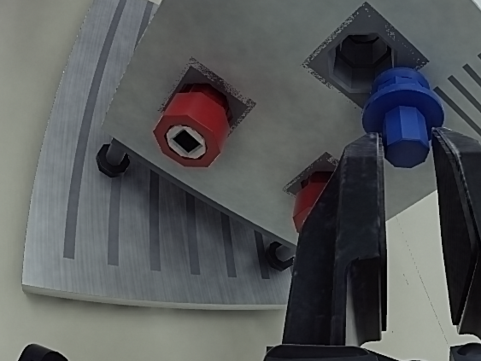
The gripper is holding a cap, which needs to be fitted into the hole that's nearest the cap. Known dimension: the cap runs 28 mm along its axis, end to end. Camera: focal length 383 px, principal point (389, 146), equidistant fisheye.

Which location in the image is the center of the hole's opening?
(362, 63)
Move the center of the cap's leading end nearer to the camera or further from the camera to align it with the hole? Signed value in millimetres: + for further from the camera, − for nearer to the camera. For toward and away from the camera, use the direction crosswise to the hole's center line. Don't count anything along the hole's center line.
-8.1
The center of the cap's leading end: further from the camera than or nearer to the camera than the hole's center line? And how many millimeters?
8.1 mm further
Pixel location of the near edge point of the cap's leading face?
(399, 64)
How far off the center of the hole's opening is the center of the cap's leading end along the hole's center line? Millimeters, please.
2.0 mm
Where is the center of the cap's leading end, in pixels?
(399, 87)
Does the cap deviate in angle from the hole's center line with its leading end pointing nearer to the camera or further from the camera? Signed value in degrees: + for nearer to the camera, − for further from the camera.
5
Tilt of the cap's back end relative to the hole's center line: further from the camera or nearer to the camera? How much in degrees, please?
5° further
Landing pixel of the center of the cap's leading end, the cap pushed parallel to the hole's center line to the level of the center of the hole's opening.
(399, 84)
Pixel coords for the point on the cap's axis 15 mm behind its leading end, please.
(403, 120)
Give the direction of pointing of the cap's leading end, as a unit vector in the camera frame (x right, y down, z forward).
[-0.05, -0.72, 0.69]
